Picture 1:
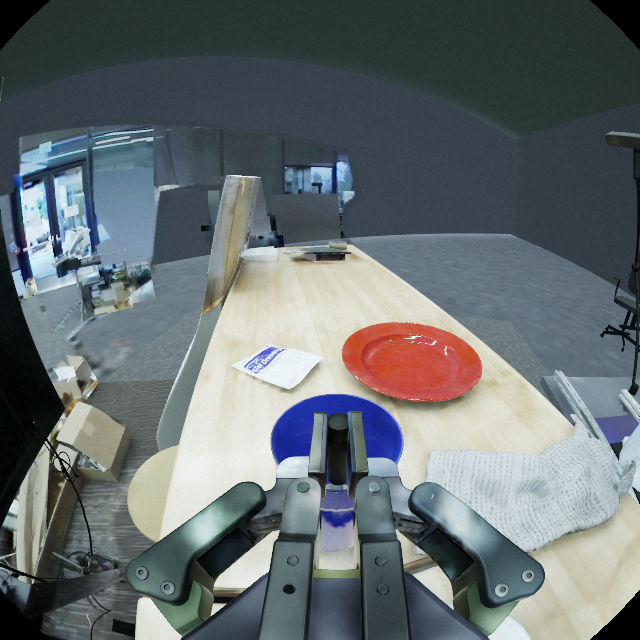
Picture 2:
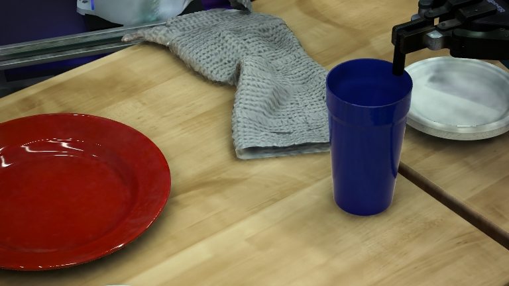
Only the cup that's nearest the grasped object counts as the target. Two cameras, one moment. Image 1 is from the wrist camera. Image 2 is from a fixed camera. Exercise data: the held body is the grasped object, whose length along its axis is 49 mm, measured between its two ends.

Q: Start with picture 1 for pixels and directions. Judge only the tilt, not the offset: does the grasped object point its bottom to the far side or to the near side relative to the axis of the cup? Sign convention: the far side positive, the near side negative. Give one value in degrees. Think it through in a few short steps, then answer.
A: If it were straight, the grasped object would be seen about 34° from end-on
It's seen about 32° from end-on
Its tail end leans 34 - 32 = 2° to the near side, so its bottom points to the far side
=> 2
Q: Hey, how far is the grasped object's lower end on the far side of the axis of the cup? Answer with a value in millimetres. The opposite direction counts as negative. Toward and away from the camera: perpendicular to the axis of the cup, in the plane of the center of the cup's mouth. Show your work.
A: Picture 1: bottom at [338, 476], cup at [337, 435]
Picture 2: bottom at [397, 72], cup at [369, 81]
Let g be the gap along the axis, d the offset away from picture 1's camera, and s the offset to the right in picture 1
s ≈ 1.7 mm
In picture 1 it looks -24.6 mm out along the axis: 0.67 g + 0.74 d - 0.01 s = -24.6
In picture 2 it looks 10.8 mm out along the axis: 0.83 g - 0.28 d + 0.49 s = 10.8
Solving: g = 0.6 mm, d = -33.8 mm
=> -33.8
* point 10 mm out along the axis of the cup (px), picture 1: [337, 424]
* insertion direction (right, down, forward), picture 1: [0.01, 0.90, 0.43]
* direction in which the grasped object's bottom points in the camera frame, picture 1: [0.03, 0.89, 0.45]
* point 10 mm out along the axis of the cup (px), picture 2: [369, 73]
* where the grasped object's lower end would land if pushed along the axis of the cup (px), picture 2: [397, 73]
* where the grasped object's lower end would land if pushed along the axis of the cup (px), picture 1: [338, 477]
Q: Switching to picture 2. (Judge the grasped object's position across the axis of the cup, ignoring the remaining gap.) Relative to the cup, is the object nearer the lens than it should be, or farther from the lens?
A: Farther
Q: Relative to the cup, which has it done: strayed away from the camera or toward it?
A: away
